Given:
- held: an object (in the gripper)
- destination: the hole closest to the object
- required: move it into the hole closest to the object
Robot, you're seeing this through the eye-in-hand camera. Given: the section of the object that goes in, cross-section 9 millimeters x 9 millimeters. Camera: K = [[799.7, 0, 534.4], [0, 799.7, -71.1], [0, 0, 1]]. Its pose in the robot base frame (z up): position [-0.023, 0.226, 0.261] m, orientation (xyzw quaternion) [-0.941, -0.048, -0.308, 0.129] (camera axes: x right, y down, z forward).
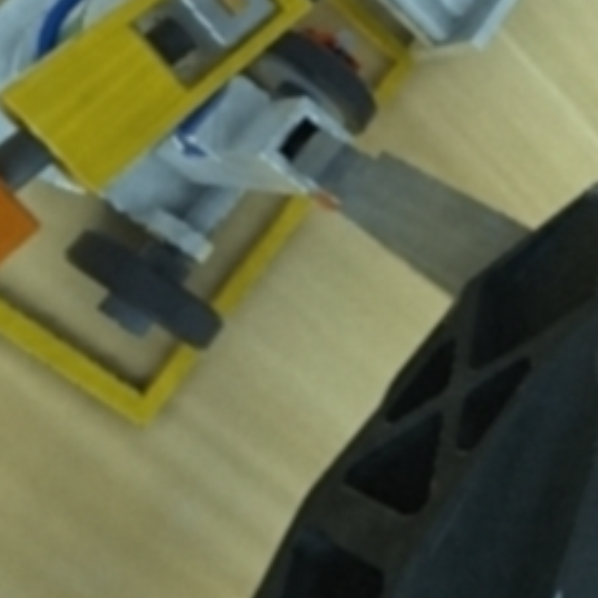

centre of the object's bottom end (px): (314, 155)
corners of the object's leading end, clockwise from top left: (315, 130), (339, 151), (314, 181), (289, 160)
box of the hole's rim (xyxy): [275, 111, 341, 181]
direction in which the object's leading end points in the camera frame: [-0.60, -0.01, 0.80]
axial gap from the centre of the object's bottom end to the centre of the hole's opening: 11 mm
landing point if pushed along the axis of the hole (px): (294, 155)
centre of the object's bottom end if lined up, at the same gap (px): (330, 145)
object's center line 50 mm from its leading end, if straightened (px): (441, 158)
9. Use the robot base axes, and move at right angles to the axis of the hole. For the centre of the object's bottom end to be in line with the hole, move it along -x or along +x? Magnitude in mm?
+x, 3 mm
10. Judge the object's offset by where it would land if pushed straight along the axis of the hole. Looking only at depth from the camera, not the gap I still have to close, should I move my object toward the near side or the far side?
Toward the far side.
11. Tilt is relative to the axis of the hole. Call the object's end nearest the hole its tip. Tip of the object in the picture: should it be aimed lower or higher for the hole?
lower
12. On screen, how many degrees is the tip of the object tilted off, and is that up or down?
13°, up
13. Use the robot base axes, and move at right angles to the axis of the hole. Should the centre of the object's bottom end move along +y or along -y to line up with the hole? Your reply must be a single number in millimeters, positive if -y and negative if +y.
-2
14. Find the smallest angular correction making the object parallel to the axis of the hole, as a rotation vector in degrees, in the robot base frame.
[-13, -1, 0]
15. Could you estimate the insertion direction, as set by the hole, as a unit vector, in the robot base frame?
[0.00, 0.00, -1.00]
